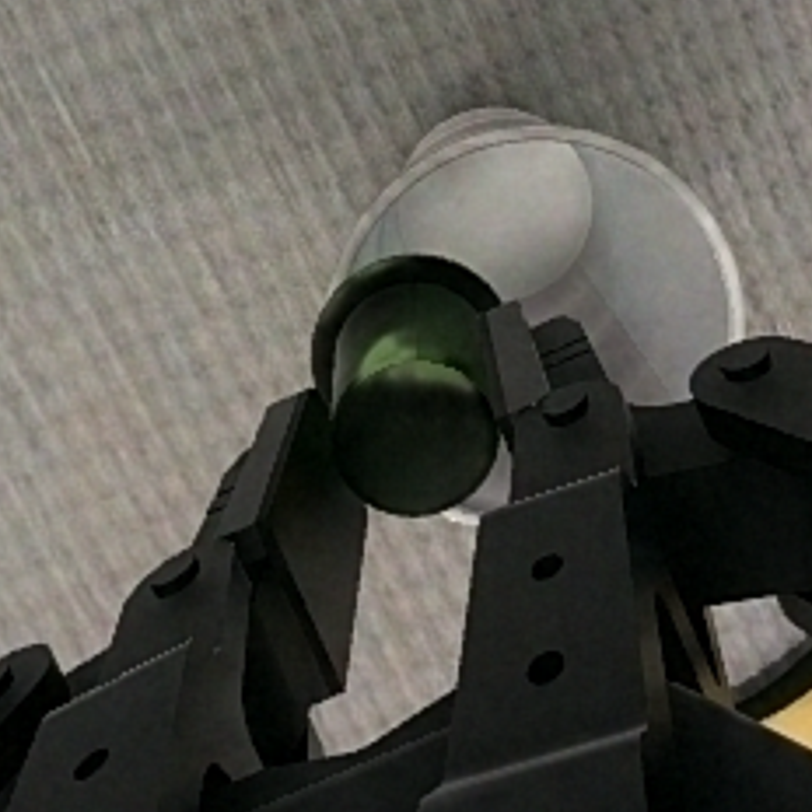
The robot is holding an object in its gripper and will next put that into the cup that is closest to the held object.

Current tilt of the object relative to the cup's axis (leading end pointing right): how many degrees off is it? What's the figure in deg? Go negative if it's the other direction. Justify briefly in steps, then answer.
Leading end at (413, 352)
20 mm back along its center line: (415, 411)
If it were straight, that would be at (414, 410)
The difference has a component of 0.8 px right
At about 6.87 px/mm, that's 0.8 / 6.87 = 0.1 mm
Its rear end leans asin(0.1 / 20) = 0° that way
Answer: 0
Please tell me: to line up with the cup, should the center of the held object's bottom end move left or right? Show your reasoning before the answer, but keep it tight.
Leading end at (413, 352), cup at (536, 335)
Gap along the axis ≈ 3.9 mm
Pushed straight in, it lands at (413, 342)
Its miss has a component of 122.2 px left
Scale that way ≈ 5.79 px/mm
Offset = 122.2 / 5.79 = 21.1 mm
Answer: right
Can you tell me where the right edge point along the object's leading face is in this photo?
(514, 333)
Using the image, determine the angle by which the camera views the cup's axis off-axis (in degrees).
24°
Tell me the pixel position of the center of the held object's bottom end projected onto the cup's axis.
(539, 345)
